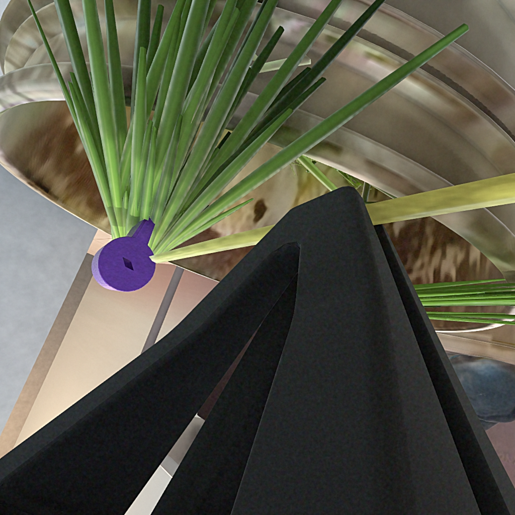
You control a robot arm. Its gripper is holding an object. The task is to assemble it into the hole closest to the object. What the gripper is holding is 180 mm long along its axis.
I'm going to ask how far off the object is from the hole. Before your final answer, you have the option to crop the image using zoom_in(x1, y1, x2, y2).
zoom_in(100, 200, 200, 300)
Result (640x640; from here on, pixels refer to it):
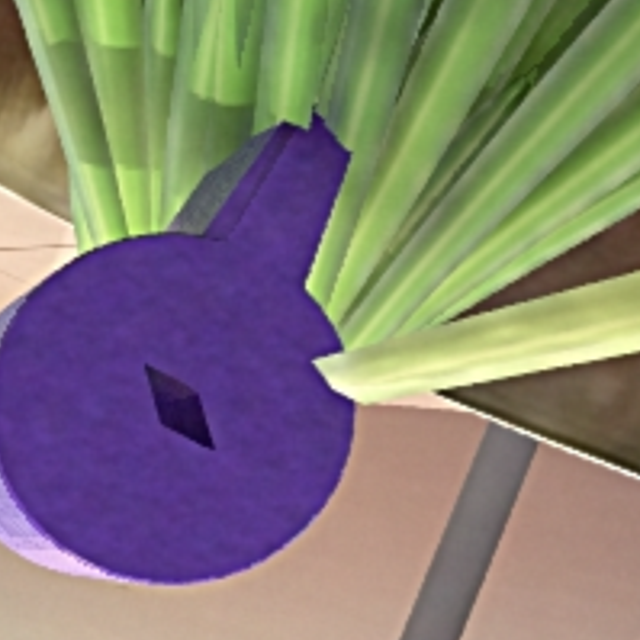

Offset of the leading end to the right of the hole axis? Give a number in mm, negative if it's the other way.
3.1

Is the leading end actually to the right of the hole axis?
yes

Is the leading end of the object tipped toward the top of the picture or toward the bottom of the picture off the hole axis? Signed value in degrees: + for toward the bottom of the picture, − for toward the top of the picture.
1

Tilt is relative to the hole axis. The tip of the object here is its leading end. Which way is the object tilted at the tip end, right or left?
Left

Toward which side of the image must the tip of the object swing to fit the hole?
Right

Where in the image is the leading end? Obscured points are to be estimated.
(332, 383)

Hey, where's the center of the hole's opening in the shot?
(179, 407)

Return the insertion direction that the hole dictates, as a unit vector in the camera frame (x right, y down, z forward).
[-0.48, 0.06, 0.87]

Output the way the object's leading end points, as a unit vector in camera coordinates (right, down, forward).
[-0.63, 0.08, 0.77]

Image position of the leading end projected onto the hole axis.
(277, 382)

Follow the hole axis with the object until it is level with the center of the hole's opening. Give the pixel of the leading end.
(225, 408)
